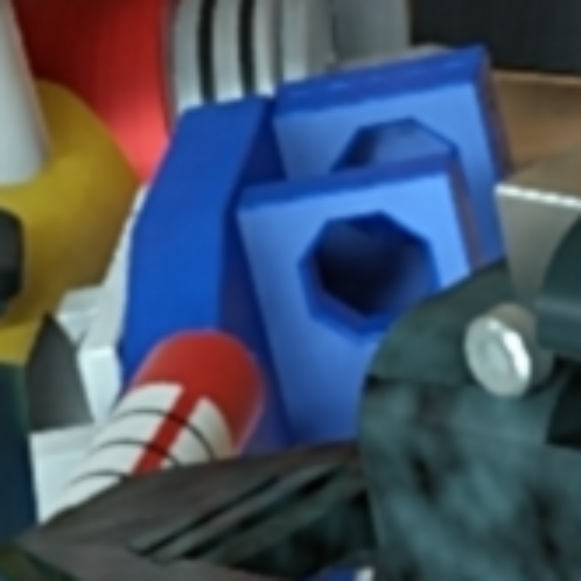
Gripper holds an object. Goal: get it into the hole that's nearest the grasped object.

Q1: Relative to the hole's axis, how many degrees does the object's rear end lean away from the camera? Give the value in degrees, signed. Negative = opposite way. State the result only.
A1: 3.0

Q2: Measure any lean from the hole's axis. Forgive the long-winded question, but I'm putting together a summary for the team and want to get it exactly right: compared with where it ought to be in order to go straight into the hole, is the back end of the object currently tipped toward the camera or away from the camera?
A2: Away

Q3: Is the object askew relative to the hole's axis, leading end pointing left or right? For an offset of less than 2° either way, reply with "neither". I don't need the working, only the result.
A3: Right

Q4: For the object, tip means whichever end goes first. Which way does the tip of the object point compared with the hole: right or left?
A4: Right

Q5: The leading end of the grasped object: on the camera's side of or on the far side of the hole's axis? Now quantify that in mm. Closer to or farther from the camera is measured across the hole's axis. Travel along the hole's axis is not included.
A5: 2.9 mm to the camera's side

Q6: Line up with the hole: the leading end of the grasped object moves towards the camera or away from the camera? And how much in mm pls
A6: 2.9 mm away

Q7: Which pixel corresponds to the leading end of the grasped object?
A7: [213, 372]

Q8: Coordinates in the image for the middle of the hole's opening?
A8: [370, 278]

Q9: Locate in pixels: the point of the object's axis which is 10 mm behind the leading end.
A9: [177, 431]

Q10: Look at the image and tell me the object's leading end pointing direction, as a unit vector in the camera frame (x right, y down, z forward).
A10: [0.23, -0.38, 0.90]

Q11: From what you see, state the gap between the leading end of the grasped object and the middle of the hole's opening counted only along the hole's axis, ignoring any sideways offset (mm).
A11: 31.6

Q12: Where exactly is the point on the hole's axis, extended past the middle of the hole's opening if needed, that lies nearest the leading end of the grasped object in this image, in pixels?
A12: [318, 446]

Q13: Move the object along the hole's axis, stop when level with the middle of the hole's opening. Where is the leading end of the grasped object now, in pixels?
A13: [272, 208]

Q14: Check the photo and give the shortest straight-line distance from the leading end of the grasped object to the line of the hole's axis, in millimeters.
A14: 9.4
